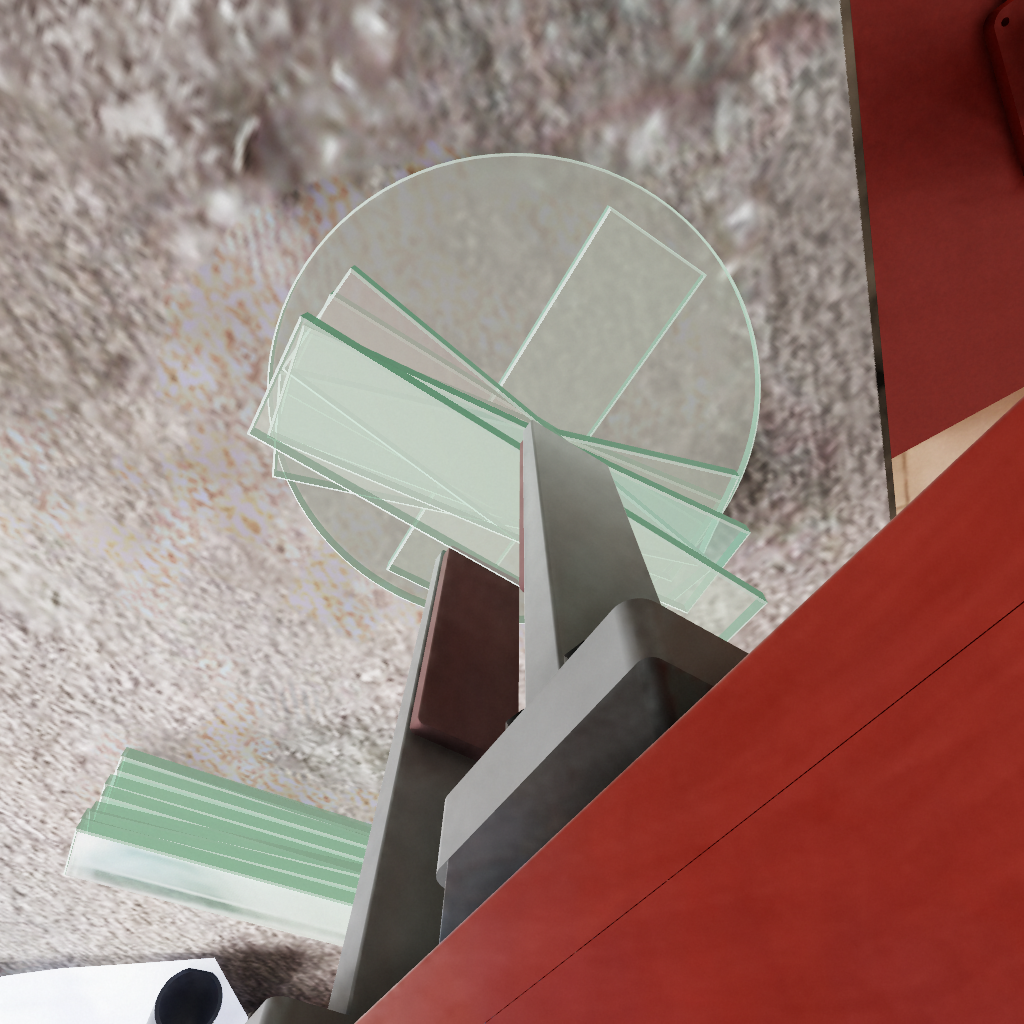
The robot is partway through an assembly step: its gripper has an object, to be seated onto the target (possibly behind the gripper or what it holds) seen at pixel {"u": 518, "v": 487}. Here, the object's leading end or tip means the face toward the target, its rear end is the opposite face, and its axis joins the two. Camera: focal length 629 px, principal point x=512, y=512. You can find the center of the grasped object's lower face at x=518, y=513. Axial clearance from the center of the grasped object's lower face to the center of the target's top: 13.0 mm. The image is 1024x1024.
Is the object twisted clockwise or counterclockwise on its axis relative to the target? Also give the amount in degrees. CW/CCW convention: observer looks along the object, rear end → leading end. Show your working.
Across its leading end, its midline runs from x=280, y=372 to x=721, y=633
Matched to the target, that would run from x=270, y=397 to x=737, y=615
So it's rolled about 6° clockwise
Answer: 6° clockwise
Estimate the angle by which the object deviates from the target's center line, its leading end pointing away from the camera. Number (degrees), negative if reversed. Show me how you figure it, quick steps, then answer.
Leading end at x=518, y=513
10 mm back along its center line: x=516, y=534
If it were straight, that would be at x=519, y=535
The difference has a component of 1.3 px closer to the camera
At about 3.93 px/mm, that's 1.3 / 3.93 = 0.3 mm
Its rear end leans asin(0.3 / 10) = 2° that way, so its leading end points farther from the camera
Answer: 2
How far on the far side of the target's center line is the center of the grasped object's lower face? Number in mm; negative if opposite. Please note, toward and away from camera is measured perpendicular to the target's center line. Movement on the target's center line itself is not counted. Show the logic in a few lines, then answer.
Leading end at x=518, y=513, target at x=518, y=487
Gap along the axis ≈ 13.0 mm
Pushed straight on, it lands at x=518, y=488
Its miss has a component of 0.4 px farther from the camera
Scale that way ≈ 3.57 px/mm
Offset = 0.4 / 3.57 = 0.1 mm
Answer: 0.1
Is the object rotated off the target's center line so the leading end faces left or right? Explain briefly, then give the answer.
Leading end at x=518, y=513
10 mm back along its center line: x=516, y=534
If it were straight, that would be at x=519, y=535
The difference has a component of 2.9 px left
At about 4.58 px/mm, that's 2.9 / 4.58 = 0.6 mm
Its rear end leans asin(0.6 / 10) = 3° that way, so its leading end points right
Answer: right
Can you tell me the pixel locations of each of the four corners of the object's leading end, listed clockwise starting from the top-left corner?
x=307, y=311, x=762, y=592, x=683, y=670, x=255, y=427
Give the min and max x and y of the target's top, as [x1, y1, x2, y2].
[264, 323, 753, 615]
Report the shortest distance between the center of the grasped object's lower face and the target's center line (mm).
0.1
